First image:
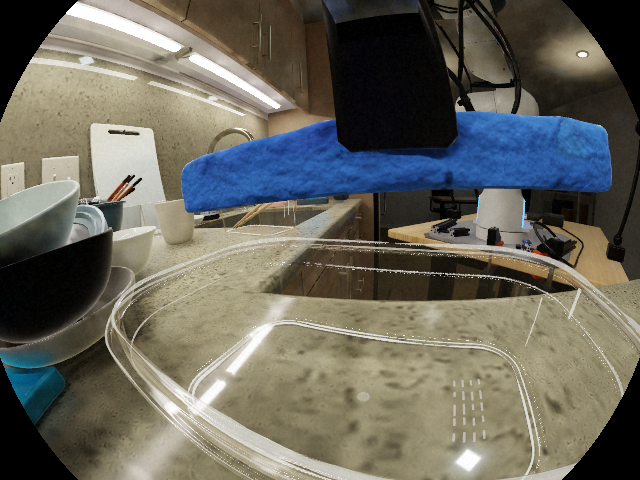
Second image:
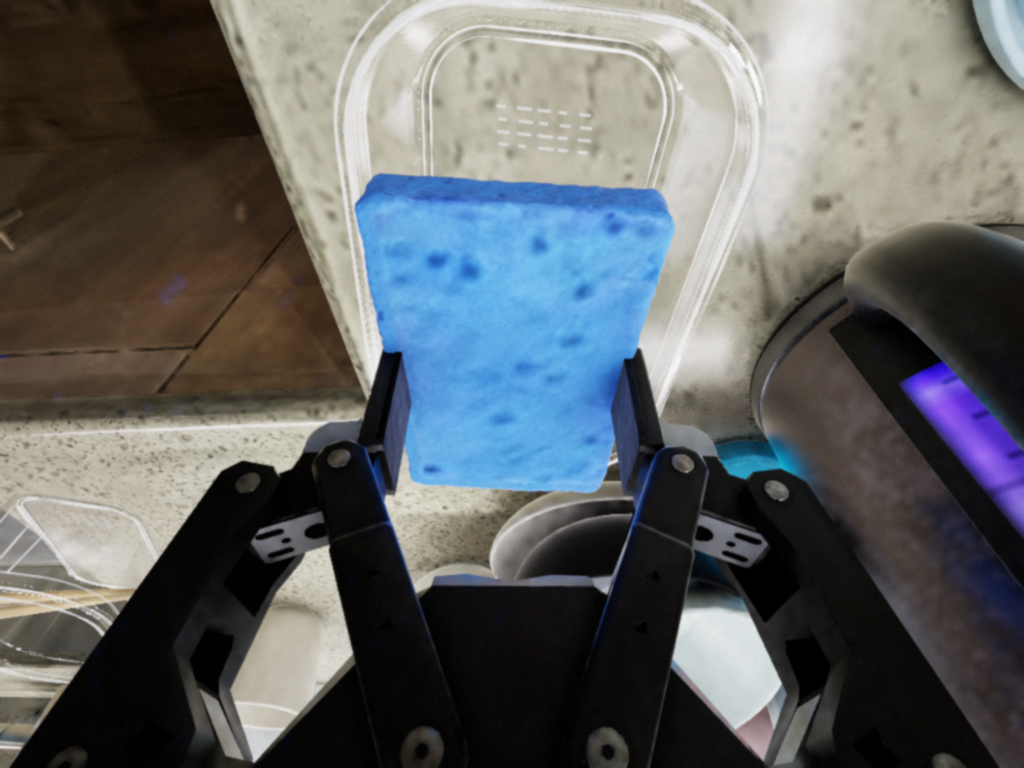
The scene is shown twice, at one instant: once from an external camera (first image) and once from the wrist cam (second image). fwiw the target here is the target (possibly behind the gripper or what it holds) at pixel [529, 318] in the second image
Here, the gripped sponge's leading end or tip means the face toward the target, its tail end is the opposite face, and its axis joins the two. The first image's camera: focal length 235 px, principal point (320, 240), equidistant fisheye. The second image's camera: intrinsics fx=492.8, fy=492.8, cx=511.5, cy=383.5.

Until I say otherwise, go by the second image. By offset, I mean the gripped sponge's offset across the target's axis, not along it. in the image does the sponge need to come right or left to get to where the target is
right

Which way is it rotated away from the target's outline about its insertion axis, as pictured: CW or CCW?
CCW

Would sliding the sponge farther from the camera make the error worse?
No

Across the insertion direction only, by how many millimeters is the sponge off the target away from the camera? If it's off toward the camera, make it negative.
-8 mm

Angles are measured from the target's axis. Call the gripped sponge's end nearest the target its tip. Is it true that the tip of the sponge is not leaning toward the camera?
No

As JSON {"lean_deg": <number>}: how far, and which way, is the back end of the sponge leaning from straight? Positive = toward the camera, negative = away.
{"lean_deg": -3.1}

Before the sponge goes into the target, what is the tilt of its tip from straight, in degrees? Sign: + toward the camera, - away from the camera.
+3.1°
